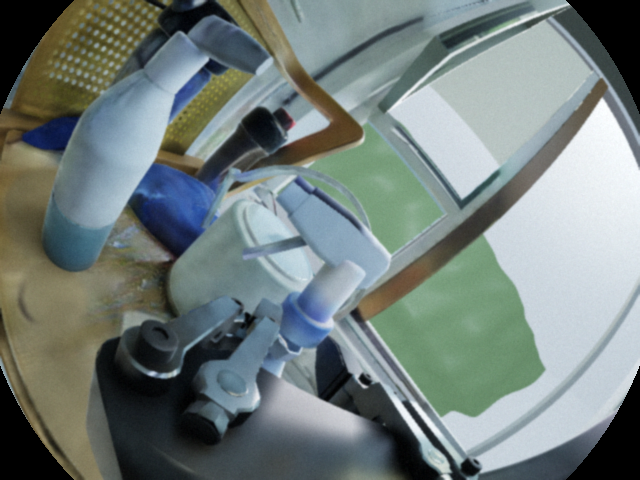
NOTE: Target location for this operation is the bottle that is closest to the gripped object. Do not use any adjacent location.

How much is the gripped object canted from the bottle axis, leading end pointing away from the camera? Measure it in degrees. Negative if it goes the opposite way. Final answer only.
3

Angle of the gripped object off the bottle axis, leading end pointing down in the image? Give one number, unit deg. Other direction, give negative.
16

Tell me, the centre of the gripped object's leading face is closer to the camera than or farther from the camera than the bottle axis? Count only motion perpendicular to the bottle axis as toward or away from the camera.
closer

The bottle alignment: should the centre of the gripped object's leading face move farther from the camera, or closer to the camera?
farther

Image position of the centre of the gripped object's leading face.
(297, 327)

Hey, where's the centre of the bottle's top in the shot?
(289, 337)

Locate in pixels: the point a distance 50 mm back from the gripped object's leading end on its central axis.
(349, 263)

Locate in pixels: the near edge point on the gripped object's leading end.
(284, 335)

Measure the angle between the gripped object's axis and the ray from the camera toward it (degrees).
61 deg

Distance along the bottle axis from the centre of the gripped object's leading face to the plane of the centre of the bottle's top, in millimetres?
17.0 mm

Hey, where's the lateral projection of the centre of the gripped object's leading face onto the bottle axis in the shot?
(309, 326)

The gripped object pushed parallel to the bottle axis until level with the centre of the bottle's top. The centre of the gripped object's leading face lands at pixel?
(276, 340)

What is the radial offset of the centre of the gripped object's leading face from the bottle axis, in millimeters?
15.6 mm
